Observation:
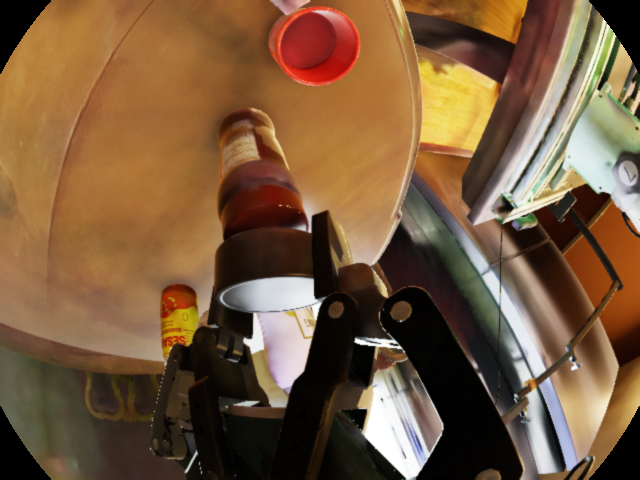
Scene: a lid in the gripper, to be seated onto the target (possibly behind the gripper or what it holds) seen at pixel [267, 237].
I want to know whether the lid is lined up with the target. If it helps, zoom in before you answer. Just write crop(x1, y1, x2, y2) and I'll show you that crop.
crop(180, 180, 360, 360)
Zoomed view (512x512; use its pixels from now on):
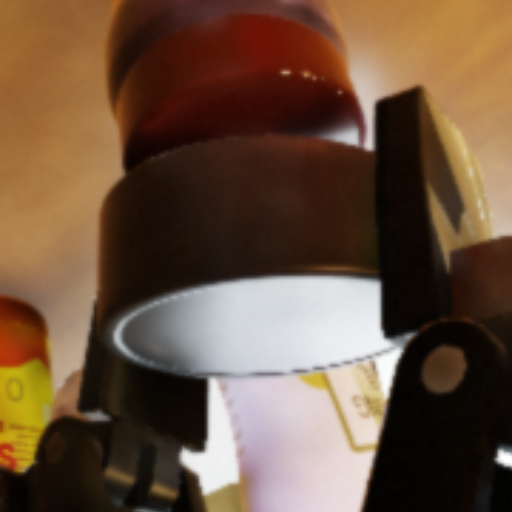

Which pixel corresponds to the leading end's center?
x=264, y=220

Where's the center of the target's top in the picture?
x=250, y=162

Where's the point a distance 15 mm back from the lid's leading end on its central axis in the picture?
x=271, y=313

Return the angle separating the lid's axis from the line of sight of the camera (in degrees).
63.8°

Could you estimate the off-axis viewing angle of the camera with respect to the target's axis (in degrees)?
51.3°

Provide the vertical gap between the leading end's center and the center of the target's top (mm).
12.0 mm

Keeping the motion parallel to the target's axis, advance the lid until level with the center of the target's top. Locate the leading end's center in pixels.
x=249, y=160

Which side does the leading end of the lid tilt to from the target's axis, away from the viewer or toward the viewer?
Toward

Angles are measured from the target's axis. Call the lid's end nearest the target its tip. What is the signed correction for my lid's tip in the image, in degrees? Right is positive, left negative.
-9.3°

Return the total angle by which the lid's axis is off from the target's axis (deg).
11.8°
